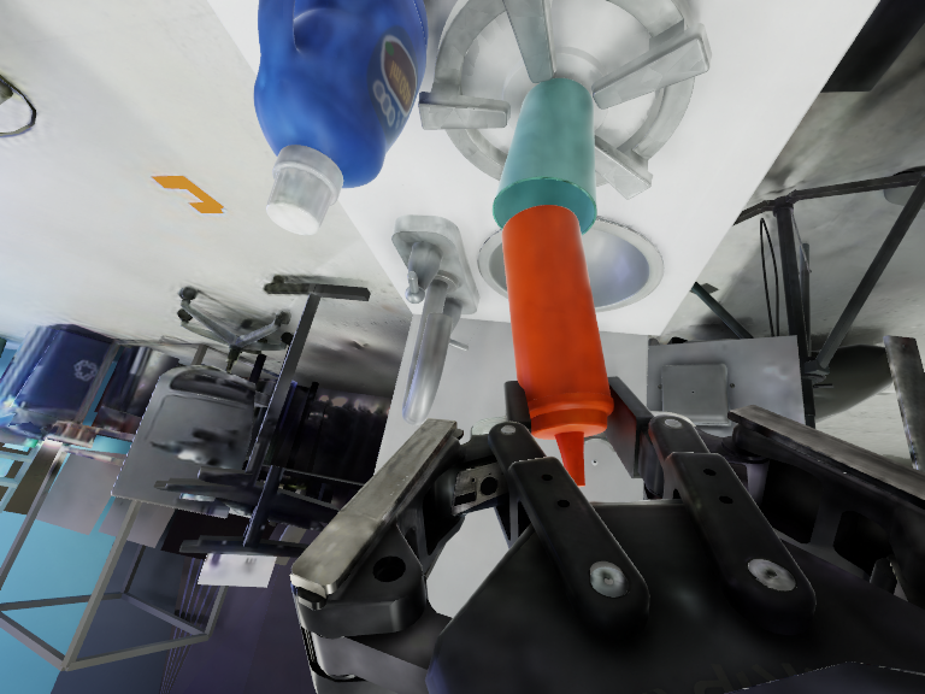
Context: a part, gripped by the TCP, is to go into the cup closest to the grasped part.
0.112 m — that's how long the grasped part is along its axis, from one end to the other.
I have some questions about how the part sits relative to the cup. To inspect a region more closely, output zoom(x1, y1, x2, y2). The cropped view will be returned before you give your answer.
zoom(330, 150, 820, 640)
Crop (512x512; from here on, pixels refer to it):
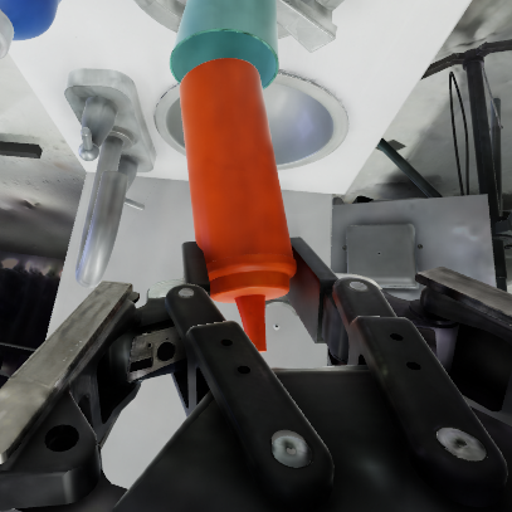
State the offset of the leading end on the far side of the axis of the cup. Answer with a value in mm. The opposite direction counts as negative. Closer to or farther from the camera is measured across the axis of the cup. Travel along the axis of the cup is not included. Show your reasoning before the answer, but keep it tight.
Leading end at (218, 84), cup at (222, 68)
Gap along the axis ≈ 11.0 mm
Pushed straight in, it lands at (221, 64)
Its miss has a component of 4.2 px nearer to the camera
Scale that way ≈ 1.46 px/mm
Offset = 4.2 / 1.46 = 2.9 mm
Answer: -2.9
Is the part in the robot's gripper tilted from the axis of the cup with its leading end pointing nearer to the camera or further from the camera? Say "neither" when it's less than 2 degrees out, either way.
Further
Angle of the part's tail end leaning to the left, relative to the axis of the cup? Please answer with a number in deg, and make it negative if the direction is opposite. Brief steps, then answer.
Leading end at (218, 84)
50 mm back along its center line: (233, 187)
If it were straight, that would be at (204, 188)
The difference has a component of 28.9 px to the right
At about 2.56 px/mm, that's 28.9 / 2.56 = 11.3 mm
Its tail end leans asin(11.3 / 50) = 13° that way, so its leading end points to the left
Answer: -13
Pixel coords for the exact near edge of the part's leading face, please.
(222, 56)
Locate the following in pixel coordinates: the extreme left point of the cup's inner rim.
(171, 63)
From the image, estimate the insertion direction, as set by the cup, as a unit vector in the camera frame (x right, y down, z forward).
[0.18, -0.93, 0.33]
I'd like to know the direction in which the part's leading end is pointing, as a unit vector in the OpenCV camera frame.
[-0.04, -0.92, 0.40]
